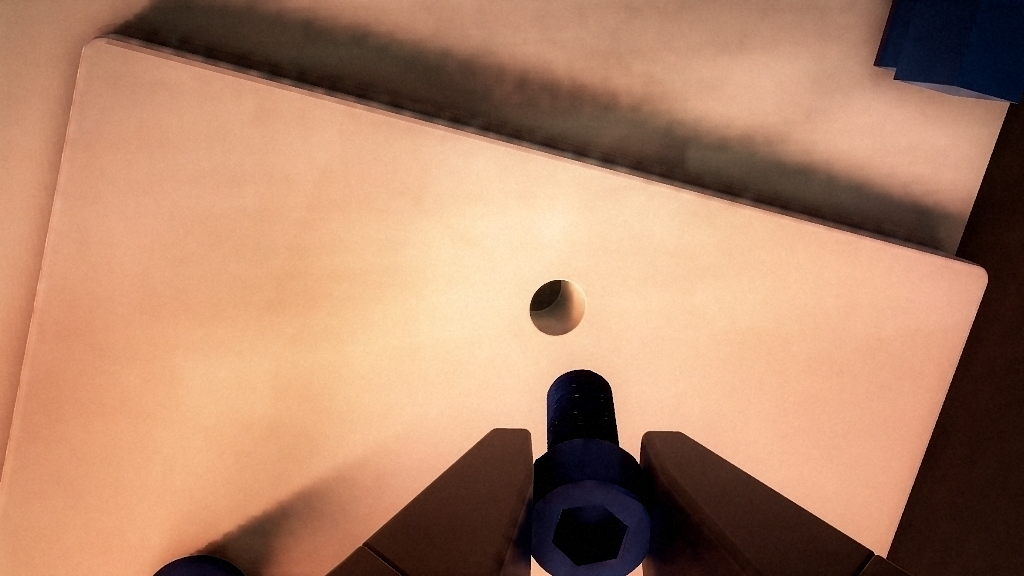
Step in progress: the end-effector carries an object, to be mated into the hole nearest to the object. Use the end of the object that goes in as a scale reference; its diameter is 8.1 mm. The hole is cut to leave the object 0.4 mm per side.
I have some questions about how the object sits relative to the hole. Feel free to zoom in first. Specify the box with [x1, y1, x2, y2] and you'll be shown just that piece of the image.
[450, 206, 820, 576]
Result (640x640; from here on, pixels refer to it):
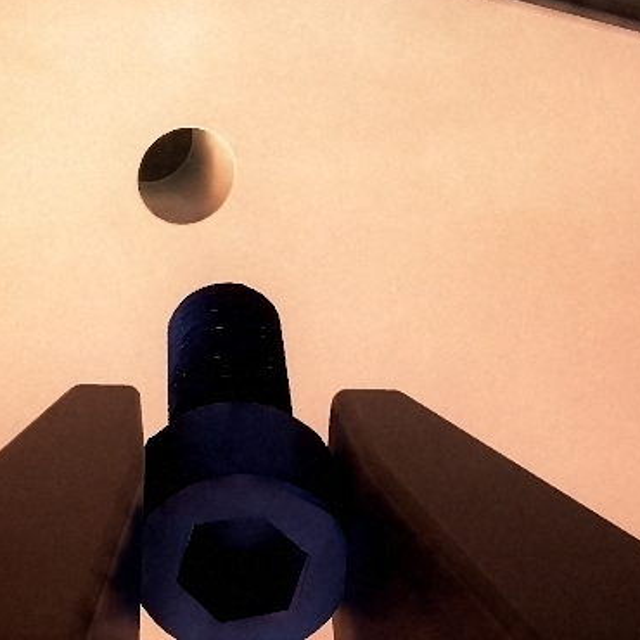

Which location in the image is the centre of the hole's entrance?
(186, 176)

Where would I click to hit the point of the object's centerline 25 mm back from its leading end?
(238, 534)

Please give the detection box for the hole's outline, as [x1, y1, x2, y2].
[139, 128, 233, 222]

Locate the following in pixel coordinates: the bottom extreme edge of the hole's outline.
(186, 223)

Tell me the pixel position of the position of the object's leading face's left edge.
(166, 327)

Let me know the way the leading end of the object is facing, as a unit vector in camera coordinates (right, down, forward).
[0.03, -0.38, 0.92]

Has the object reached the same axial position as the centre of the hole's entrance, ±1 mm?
No

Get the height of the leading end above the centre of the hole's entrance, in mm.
36.6 mm

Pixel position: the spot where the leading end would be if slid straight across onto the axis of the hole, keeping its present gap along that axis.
(324, 312)

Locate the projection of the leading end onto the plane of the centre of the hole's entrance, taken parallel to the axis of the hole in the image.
(106, 188)

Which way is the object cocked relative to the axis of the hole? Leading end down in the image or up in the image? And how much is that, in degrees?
Up, 7 degrees

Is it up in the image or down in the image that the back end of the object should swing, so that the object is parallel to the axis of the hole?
Up

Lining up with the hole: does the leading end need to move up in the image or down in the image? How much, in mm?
Up, 0.6 mm

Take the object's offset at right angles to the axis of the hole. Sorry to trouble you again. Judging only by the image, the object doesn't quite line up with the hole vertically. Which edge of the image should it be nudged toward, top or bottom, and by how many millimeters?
Top, 0.6 mm

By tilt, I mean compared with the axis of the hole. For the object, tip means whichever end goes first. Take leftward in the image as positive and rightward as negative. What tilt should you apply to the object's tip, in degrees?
15°
